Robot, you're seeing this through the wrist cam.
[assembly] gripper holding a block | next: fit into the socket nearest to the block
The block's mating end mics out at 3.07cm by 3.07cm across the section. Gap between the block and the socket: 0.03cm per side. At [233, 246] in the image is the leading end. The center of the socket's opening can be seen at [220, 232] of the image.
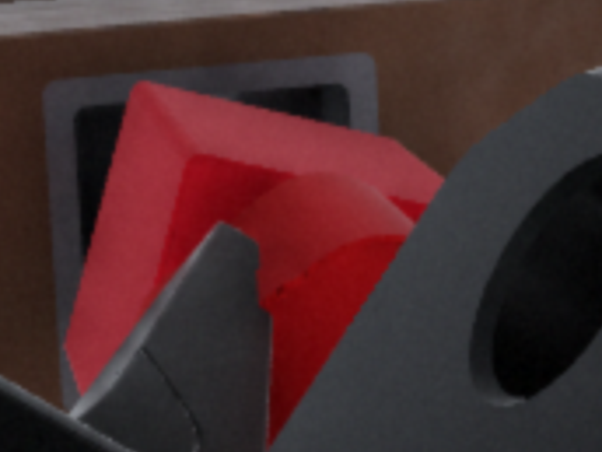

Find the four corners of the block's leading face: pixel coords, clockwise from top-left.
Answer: [133, 77], [401, 140], [330, 409], [61, 354]

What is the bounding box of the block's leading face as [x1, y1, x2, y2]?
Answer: [61, 77, 401, 409]

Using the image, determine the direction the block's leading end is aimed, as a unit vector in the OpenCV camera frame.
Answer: [-0.18, -0.07, 0.98]

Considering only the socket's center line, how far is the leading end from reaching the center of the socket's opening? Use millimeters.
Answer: 8.2 mm

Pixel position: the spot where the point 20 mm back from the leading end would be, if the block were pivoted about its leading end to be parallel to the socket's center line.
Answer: [270, 298]

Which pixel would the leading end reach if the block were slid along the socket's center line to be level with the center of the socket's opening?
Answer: [219, 227]

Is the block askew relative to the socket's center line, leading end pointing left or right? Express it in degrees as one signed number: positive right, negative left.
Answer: 0

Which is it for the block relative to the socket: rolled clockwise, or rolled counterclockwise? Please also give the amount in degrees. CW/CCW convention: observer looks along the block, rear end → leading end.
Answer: 18° clockwise

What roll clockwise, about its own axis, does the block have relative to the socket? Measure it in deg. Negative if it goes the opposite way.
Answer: +18

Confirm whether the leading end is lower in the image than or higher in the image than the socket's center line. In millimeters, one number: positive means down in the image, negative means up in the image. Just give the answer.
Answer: -0.6

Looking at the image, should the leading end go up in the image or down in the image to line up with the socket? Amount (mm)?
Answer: 0.6 mm down

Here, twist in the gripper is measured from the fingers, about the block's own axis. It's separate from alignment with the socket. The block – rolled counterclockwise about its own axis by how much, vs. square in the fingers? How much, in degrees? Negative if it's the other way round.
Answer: +18
